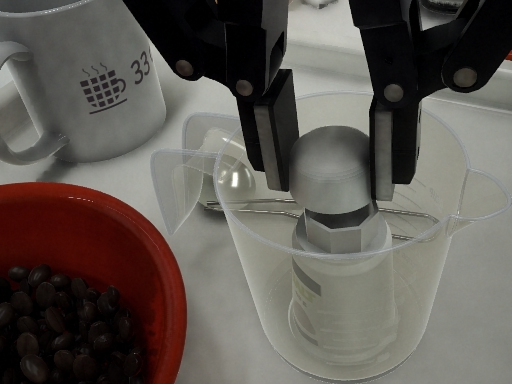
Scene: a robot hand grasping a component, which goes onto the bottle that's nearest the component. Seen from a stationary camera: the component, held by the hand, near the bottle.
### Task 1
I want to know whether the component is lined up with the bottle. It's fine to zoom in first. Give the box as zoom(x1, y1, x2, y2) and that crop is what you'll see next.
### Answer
zoom(250, 120, 390, 260)
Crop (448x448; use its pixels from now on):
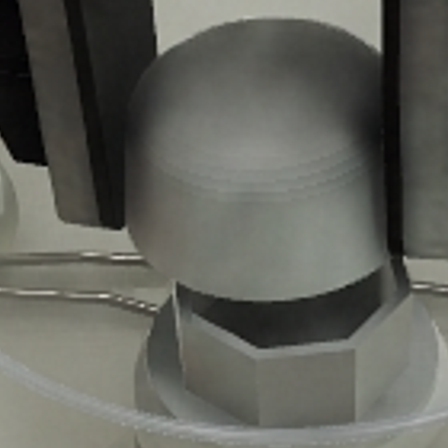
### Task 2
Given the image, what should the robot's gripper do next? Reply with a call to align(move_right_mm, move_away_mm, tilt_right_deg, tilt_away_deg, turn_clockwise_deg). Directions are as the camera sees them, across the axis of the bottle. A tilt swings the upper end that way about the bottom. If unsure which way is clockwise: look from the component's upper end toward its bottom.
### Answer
align(1.6, -7.3, 2, -2, 0)
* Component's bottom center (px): [271, 198]
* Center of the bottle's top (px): [288, 271]
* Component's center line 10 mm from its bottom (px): [265, 127]
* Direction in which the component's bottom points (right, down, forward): [0.15, 0.75, 0.65]
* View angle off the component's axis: 49°
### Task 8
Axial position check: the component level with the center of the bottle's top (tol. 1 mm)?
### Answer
No
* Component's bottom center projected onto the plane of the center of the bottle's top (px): [272, 226]
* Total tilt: 2°
